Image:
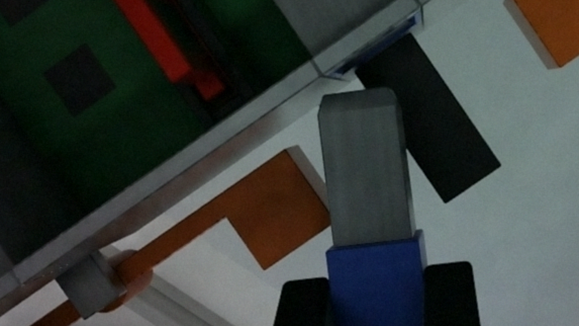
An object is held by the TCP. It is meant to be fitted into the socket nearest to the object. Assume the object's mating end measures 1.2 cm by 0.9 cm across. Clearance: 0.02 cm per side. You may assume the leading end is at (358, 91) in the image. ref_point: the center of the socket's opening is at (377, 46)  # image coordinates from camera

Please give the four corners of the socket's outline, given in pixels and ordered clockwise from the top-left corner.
(337, 68), (411, 18), (412, 25), (346, 71)

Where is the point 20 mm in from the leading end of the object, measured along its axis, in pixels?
(374, 219)

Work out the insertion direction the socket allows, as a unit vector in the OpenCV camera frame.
[-0.56, -0.83, -0.03]

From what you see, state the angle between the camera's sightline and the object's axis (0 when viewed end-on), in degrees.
86°

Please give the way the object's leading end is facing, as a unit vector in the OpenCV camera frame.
[-0.12, -0.99, 0.01]

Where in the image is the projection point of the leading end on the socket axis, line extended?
(392, 68)

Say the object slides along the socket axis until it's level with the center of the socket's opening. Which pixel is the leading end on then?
(342, 69)

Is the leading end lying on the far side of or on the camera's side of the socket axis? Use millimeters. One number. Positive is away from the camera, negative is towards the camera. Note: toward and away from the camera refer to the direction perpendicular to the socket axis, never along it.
-0.2

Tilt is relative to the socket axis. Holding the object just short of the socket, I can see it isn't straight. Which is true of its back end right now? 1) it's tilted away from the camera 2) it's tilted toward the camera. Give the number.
2

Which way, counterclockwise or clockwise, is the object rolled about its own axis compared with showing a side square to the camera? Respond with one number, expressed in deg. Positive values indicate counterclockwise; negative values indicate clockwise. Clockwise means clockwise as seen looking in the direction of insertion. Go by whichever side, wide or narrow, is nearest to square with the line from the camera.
8

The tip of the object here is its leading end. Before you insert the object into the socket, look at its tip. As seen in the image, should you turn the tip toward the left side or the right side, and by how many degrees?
The left side, 27 degrees

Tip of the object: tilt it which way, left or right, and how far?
27° to the left

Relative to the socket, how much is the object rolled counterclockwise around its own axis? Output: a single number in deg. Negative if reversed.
1
